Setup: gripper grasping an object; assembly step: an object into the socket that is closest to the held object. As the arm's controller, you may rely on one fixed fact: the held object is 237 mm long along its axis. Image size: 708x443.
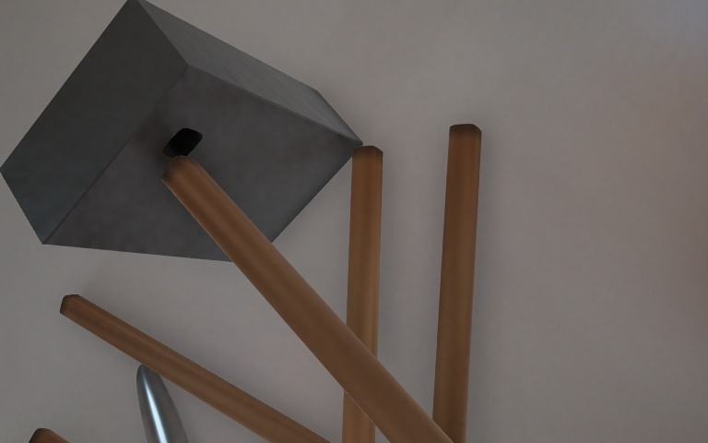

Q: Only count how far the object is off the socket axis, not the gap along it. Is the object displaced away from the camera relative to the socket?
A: Yes

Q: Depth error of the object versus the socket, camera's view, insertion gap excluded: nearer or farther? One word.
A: farther

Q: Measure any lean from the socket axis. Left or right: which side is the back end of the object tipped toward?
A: Right

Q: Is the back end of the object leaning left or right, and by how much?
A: Right, 5°

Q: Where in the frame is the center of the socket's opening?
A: [182, 143]

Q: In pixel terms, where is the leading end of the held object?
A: [176, 167]

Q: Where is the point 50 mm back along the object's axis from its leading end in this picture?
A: [318, 326]

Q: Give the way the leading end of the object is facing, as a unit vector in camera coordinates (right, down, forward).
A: [-0.65, -0.66, 0.38]

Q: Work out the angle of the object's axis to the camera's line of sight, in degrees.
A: 56°

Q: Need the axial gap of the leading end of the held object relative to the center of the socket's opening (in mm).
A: 2.2 mm

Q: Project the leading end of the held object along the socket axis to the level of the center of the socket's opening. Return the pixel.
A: [172, 161]

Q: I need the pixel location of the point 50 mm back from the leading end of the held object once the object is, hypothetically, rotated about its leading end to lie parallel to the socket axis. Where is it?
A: [301, 340]
